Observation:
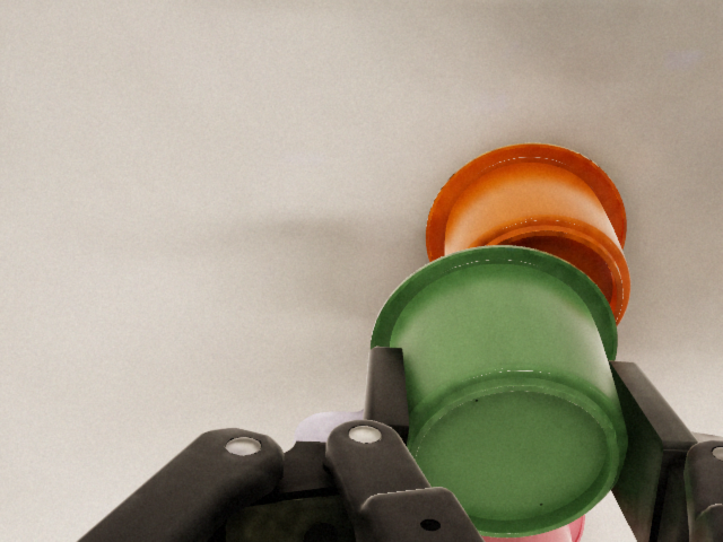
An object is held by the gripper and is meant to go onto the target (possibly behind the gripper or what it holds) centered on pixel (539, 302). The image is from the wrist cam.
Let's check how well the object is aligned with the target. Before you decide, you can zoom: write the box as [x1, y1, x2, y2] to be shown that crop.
[333, 152, 723, 542]
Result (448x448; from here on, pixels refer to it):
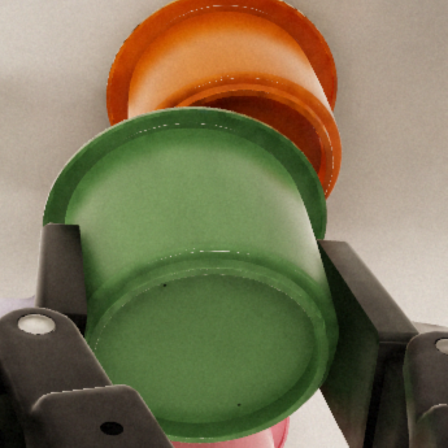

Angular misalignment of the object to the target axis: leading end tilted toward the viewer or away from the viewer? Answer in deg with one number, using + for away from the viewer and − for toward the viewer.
-1.2

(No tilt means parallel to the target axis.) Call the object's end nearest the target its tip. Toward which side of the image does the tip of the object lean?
Left

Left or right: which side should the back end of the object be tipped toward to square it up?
Left

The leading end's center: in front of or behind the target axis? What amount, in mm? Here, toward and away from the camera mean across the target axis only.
Behind, 6.8 mm

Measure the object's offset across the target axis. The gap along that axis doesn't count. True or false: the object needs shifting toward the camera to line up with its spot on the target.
True
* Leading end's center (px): (181, 225)
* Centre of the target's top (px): (237, 172)
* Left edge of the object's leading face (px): (46, 248)
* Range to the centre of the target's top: 18.4 cm
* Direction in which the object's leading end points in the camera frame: [0.03, -0.52, 0.85]

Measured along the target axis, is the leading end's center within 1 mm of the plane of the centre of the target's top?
No
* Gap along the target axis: 5.2 mm
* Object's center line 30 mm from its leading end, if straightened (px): (194, 329)
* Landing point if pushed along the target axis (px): (180, 209)
